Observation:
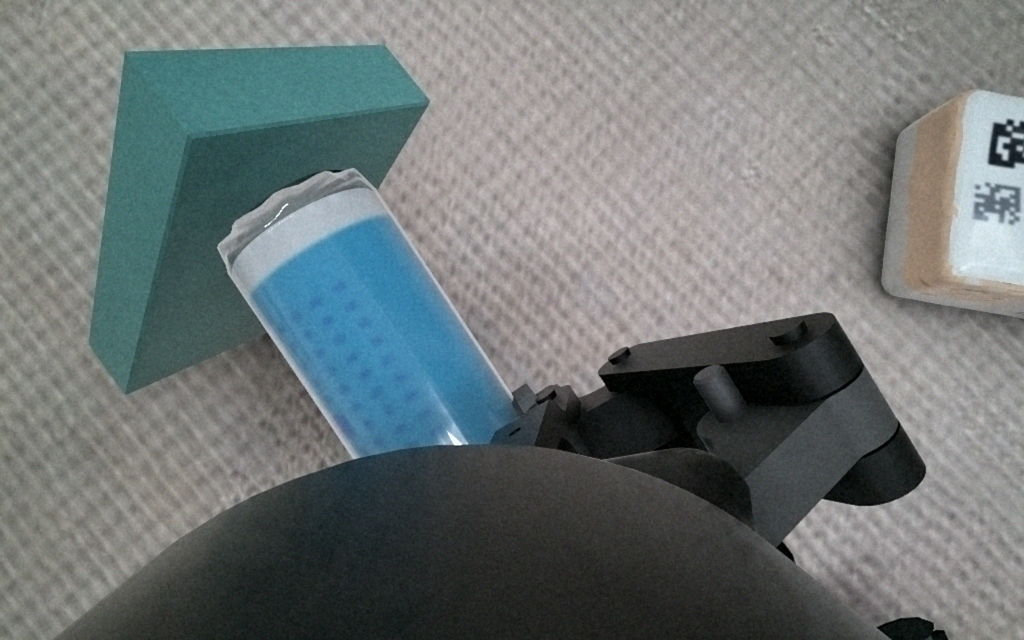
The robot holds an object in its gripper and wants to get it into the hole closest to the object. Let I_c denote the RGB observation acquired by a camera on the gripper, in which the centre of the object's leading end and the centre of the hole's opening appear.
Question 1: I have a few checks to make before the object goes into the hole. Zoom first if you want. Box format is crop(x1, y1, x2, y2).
crop(20, 0, 590, 570)
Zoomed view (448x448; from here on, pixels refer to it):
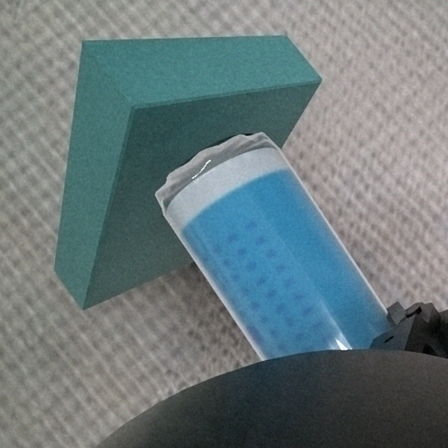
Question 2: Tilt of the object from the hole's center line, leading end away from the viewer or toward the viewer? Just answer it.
Toward
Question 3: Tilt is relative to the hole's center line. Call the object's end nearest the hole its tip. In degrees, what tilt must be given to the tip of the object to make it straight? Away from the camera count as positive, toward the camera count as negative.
+7.6°
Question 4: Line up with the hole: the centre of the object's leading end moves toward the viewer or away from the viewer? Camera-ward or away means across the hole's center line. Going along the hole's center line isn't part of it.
Away
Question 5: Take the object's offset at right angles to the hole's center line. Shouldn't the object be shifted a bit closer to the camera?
No
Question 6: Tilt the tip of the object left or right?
Left
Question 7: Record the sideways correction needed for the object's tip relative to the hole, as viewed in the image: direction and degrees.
Left, 3.9°
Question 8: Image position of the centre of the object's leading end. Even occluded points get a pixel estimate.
(213, 166)
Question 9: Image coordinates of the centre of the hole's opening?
(217, 174)
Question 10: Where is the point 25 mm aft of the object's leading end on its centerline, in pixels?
(253, 226)
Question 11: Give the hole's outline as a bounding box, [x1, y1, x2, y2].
[162, 133, 265, 211]
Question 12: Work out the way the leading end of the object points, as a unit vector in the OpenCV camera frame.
[-0.55, -0.84, -0.04]
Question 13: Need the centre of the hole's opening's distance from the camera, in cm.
20.0 cm
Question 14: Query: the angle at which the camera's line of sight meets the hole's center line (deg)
65.8
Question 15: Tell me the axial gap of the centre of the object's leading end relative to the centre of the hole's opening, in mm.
8.6
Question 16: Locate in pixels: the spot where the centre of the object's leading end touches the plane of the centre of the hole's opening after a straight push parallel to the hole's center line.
(199, 148)
